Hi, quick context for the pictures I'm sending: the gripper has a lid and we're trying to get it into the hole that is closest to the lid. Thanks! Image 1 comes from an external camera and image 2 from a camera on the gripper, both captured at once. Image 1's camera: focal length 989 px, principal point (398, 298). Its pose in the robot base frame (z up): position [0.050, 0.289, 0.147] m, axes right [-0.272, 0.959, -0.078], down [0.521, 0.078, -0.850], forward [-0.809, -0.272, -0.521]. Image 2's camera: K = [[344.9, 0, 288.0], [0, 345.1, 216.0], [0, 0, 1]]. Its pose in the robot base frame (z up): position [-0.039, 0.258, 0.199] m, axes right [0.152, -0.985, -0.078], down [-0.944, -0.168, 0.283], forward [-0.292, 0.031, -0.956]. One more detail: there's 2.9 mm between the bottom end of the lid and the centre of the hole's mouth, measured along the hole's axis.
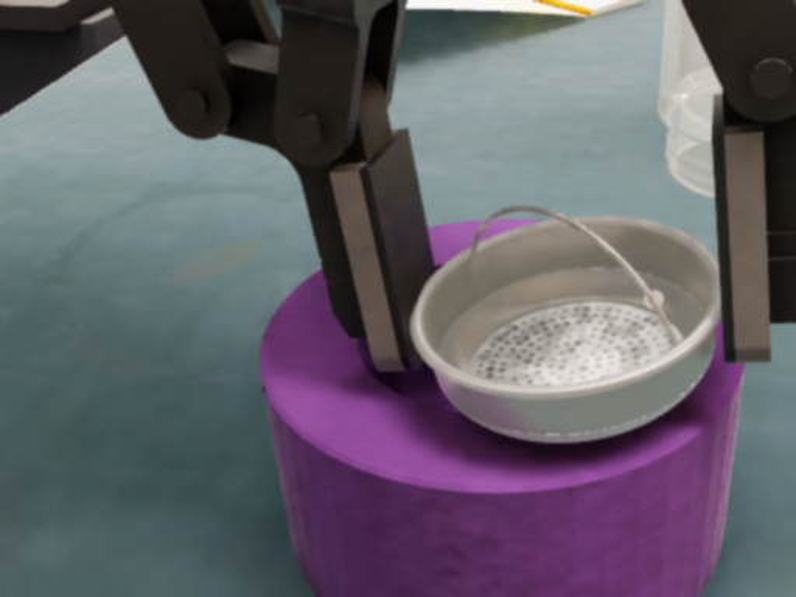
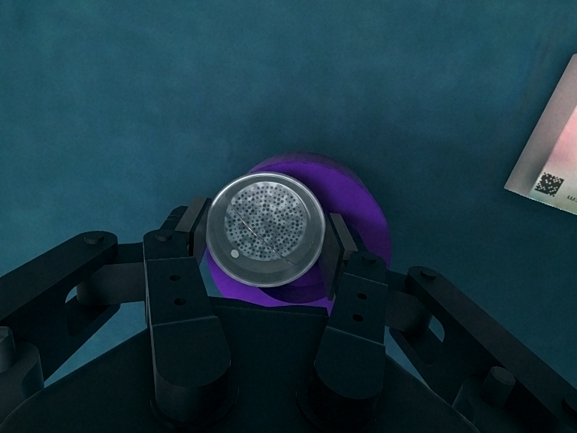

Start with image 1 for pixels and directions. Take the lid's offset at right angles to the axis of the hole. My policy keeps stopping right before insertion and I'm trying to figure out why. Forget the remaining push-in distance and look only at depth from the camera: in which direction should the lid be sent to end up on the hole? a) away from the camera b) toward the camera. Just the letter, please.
a

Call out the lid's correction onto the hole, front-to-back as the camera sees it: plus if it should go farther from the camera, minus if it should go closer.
+17.1 mm

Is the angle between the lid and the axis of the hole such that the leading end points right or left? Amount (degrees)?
Right, 9 degrees

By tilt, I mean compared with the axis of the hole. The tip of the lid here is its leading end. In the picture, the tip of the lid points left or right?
right

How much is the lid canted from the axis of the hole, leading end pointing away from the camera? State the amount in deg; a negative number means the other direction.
+1

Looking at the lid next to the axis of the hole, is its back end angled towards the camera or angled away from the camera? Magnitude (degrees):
Towards, 1 degree

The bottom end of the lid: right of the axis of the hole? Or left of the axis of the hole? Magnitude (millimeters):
Right, 14.1 mm

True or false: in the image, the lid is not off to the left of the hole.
True
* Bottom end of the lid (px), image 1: (575, 366)
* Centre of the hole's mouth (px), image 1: (495, 326)
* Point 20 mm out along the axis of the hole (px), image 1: (492, 233)
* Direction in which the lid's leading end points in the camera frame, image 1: [0.23, 0.83, 0.52]
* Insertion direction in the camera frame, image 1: [0.08, 0.85, 0.52]
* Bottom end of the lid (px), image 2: (265, 222)
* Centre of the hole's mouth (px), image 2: (296, 254)
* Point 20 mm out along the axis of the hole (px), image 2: (294, 272)
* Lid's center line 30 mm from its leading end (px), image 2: (266, 243)
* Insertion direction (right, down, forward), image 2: [0.08, -0.28, 0.96]
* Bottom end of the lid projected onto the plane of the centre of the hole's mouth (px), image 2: (266, 220)
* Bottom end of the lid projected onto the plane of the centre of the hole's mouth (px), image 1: (574, 379)
